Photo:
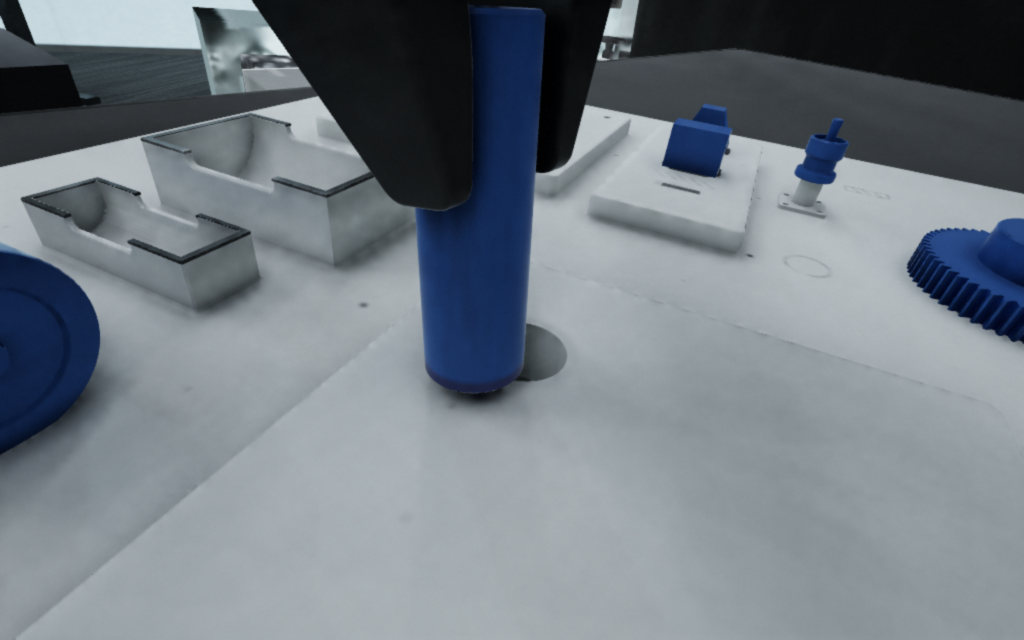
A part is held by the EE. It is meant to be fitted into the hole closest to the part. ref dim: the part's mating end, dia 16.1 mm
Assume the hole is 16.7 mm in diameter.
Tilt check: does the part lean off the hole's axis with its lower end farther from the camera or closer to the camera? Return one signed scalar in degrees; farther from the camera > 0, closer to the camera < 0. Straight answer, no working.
-3

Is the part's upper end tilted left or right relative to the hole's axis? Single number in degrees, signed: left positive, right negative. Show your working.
Lower end at (474,363)
50 mm back along its center line: (475,6)
If it were straight, that would be at (499,9)
The difference has a component of 25.6 px left
At about 9.1 px/mm, that's 25.6 / 9.1 = 2.8 mm
Its upper end leans asin(2.8 / 50) = 3° that way, so its lower end points right
=> 3

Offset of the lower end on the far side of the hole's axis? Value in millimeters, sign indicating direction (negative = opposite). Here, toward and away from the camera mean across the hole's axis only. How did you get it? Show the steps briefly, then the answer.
Lower end at (474,363), hole at (520,349)
Gap along the axis ≈ 3.0 mm
Pushed straight in, it lands at (473,377)
Its miss has a component of 32.6 px closer to the camera
Scale that way ≈ 3.7 px/mm
Offset = 32.6 / 3.7 = 8.8 mm
=> -8.8

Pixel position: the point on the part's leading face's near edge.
(468,395)

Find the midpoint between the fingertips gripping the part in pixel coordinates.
(486,182)

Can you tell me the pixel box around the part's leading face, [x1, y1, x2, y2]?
[425, 336, 523, 395]

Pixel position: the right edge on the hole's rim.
(567,354)

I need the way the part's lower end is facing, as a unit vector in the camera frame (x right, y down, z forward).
[-0.04, 0.85, 0.53]

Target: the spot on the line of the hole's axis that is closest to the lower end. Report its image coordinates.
(522,336)
